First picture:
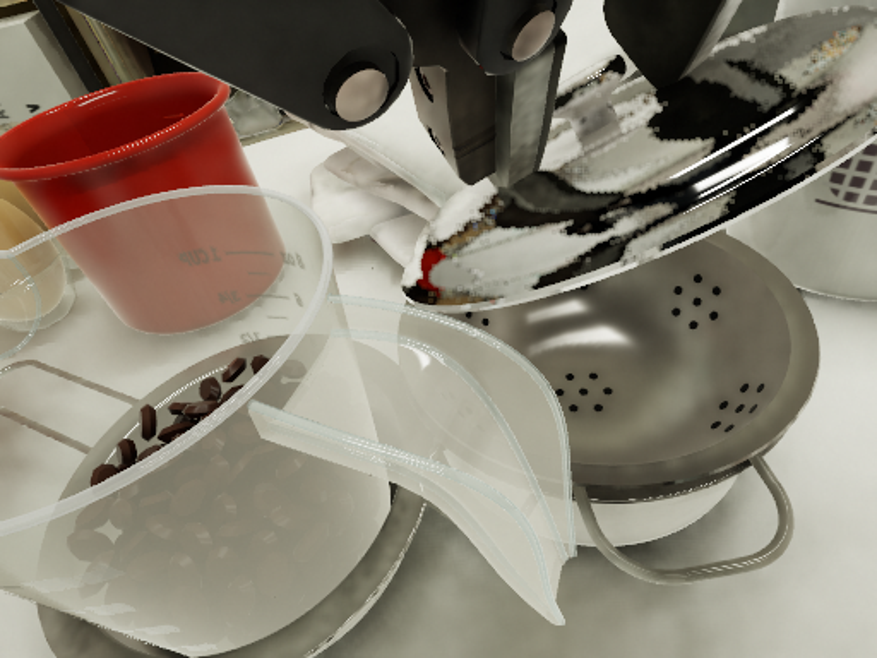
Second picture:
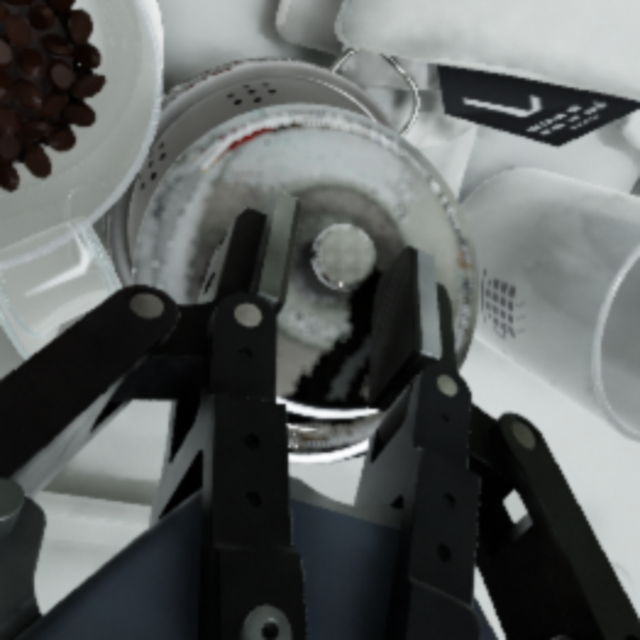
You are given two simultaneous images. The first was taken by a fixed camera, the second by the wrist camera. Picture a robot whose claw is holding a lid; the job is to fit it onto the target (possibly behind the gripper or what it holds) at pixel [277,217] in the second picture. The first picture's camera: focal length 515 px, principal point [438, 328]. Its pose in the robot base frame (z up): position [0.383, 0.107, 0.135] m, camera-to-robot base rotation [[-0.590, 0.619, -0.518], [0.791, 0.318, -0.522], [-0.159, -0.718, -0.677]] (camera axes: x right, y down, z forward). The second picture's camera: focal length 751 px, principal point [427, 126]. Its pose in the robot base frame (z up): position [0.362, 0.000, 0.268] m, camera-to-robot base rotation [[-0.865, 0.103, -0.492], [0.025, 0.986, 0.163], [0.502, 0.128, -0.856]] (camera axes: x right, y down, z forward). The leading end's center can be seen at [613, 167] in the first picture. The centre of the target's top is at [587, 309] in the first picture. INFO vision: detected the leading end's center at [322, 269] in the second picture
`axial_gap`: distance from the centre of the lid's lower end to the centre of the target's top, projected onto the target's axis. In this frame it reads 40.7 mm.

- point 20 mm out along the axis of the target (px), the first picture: [591, 244]
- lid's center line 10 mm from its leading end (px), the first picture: [593, 119]
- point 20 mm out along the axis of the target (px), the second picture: [300, 233]
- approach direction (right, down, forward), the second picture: [-0.50, -0.13, 0.86]
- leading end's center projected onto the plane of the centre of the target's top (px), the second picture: [274, 232]
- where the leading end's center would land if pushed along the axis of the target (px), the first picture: [602, 318]
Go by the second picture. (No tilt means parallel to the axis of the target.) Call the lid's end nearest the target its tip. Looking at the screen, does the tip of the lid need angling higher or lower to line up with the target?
Higher
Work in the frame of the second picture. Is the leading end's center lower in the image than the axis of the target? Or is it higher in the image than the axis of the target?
lower
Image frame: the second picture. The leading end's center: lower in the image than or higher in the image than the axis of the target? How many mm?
4.5 mm lower
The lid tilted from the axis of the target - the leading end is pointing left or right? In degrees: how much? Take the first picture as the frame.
25° right
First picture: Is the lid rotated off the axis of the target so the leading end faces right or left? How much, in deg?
25° right
